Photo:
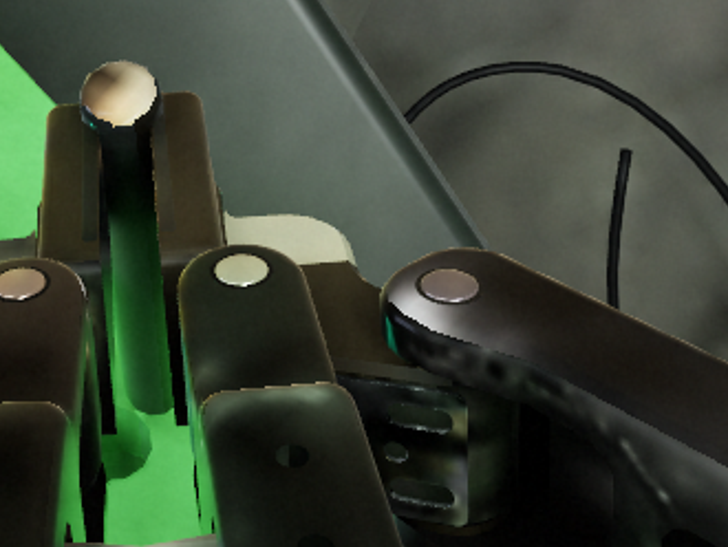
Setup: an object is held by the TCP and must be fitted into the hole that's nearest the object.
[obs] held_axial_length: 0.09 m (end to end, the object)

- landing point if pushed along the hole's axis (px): [155, 409]
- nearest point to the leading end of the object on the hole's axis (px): [108, 424]
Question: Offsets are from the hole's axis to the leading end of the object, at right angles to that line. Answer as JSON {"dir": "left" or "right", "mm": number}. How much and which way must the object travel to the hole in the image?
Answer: {"dir": "left", "mm": 8.0}
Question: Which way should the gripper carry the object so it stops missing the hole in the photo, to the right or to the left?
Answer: It should carry it to the left.
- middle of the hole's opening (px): [111, 442]
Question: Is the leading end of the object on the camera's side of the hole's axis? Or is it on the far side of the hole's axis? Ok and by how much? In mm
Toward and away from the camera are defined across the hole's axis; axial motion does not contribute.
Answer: far side, 5.1 mm
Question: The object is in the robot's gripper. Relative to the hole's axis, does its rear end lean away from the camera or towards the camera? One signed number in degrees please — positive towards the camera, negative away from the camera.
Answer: 10.8
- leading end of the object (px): [153, 390]
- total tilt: 10.8°
